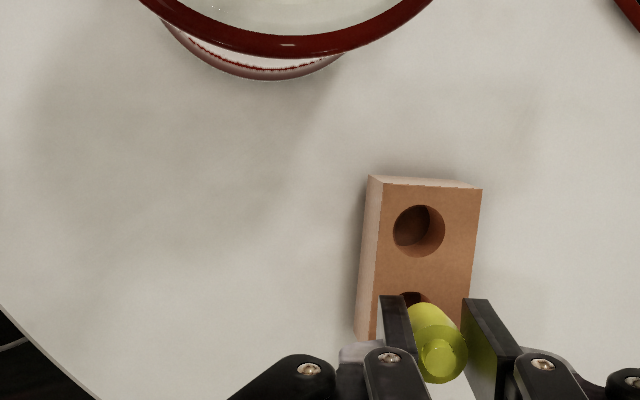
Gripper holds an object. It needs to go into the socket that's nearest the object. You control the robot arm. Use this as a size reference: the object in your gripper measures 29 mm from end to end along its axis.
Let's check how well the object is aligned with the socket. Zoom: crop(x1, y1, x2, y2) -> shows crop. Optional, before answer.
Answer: crop(340, 230, 500, 390)
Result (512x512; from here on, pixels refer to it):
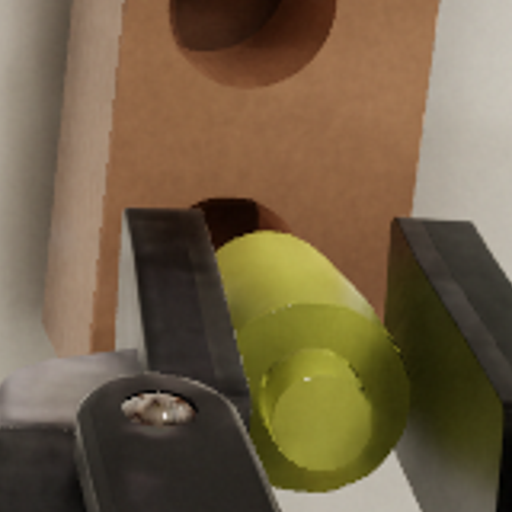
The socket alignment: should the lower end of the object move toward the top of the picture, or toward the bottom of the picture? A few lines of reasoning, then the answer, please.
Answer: Leading end at [266, 302], socket at [222, 279]
Gap along the axis ≈ 21.9 mm
Pushed straight in, it lands at [205, 226]
Its miss has a component of 53.3 px toward the top of the picture
Scale that way ≈ 8.09 px/mm
Offset = 53.3 / 8.09 = 6.6 mm
Final answer: Down
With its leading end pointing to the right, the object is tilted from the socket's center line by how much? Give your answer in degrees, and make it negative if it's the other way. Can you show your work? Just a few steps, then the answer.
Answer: Leading end at [266, 302]
20 mm back along its center line: [302, 381]
If it were straight, that would be at [337, 389]
The difference has a component of 33.6 px to the left
At about 10.4 px/mm, that's 33.6 / 10.4 = 3.2 mm
Its back end leans asin(3.2 / 20) = 9° that way, so its leading end points to the right
Final answer: 9
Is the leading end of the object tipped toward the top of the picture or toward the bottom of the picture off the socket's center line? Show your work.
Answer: Leading end at [266, 302]
20 mm back along its center line: [302, 381]
If it were straight, that would be at [337, 389]
The difference has a component of 9.2 px toward the top of the picture
At about 10.11 px/mm, that's 9.2 / 10.11 = 0.9 mm
Its back end leans asin(0.9 / 20) = 3° that way, so its leading end points toward the bottom of the picture
Final answer: Down
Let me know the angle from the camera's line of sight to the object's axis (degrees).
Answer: 23
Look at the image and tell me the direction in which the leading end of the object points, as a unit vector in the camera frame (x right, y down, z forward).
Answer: [0.03, -0.13, 0.99]
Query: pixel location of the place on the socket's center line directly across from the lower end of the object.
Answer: [285, 360]
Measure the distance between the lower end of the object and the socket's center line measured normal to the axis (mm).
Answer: 7.0
